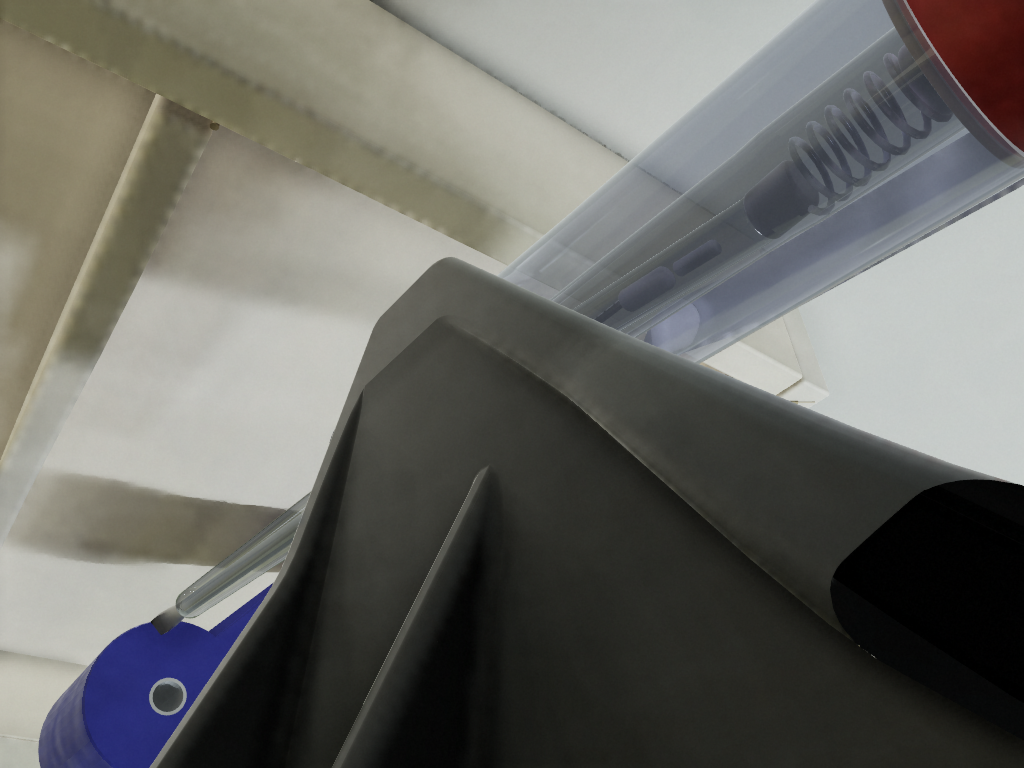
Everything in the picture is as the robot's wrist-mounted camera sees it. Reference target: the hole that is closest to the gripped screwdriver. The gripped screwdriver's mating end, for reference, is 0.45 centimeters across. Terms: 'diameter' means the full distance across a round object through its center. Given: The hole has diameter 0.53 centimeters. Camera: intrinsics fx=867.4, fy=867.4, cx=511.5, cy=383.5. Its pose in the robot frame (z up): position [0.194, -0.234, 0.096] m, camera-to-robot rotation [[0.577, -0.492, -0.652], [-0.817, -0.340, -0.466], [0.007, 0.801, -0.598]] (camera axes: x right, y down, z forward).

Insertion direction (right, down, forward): [-0.58, 0.49, 0.65]
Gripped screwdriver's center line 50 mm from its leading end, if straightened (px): (283, 501)
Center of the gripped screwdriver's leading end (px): (157, 627)
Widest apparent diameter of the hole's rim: 32 px
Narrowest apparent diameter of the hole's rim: 30 px
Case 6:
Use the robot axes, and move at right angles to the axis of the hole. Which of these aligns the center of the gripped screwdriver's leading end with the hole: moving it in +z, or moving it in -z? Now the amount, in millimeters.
+z, 4.2 mm
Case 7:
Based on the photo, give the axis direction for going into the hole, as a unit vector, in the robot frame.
[-1.00, 0.00, 0.00]
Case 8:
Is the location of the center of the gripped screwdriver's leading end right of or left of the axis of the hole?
Left
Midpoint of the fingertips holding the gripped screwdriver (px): (487, 325)
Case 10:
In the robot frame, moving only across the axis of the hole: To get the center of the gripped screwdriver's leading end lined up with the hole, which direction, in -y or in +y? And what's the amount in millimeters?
-y, 9.1 mm
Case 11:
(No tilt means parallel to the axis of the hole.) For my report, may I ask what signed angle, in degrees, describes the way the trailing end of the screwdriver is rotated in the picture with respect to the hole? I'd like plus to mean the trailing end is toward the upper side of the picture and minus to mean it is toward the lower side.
-4°
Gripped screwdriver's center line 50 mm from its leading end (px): (294, 529)
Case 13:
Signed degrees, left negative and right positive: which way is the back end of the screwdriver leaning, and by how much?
+2°
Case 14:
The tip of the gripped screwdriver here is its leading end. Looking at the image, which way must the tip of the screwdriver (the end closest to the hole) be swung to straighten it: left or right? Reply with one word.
right
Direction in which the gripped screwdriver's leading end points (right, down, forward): [-0.61, 0.43, 0.67]
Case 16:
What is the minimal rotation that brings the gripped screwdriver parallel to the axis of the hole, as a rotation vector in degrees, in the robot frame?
[0, 4, 2]
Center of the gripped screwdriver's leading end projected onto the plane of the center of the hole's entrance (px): (121, 662)
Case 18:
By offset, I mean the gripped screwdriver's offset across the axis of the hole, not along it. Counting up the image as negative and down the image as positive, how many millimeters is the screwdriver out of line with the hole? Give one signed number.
-4.1 mm
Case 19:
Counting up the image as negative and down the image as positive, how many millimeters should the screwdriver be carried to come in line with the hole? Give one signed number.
+4.1 mm
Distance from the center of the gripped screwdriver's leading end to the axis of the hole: 10.0 mm
